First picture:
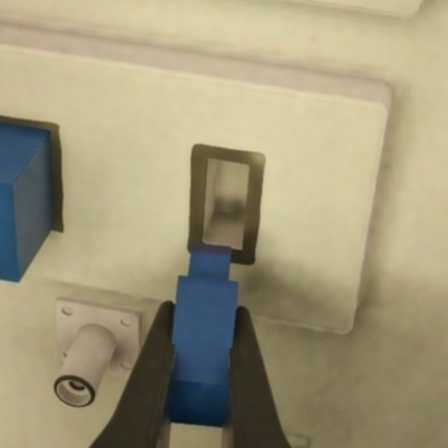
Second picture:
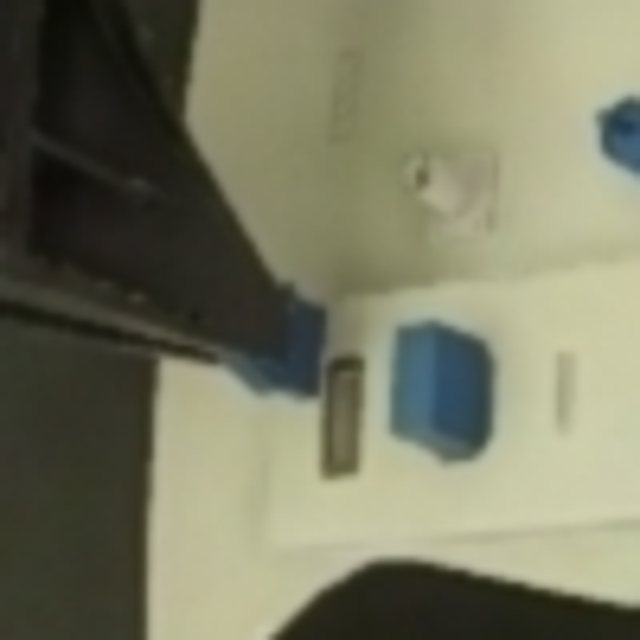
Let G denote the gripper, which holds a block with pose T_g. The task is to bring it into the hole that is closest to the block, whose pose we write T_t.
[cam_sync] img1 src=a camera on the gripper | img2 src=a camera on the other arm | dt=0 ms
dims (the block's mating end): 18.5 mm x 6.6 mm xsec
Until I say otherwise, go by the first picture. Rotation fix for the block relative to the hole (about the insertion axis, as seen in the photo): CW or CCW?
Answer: CCW

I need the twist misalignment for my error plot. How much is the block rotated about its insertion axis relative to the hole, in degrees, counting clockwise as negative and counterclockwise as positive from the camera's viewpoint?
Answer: -2°

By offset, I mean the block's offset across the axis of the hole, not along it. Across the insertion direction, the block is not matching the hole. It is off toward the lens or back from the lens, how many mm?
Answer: Back from the lens, 9.7 mm.

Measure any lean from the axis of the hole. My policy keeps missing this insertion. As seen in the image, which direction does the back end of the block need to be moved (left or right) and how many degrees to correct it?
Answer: Left, 9 degrees

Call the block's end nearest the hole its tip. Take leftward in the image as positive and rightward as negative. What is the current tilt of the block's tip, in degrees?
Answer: 9°
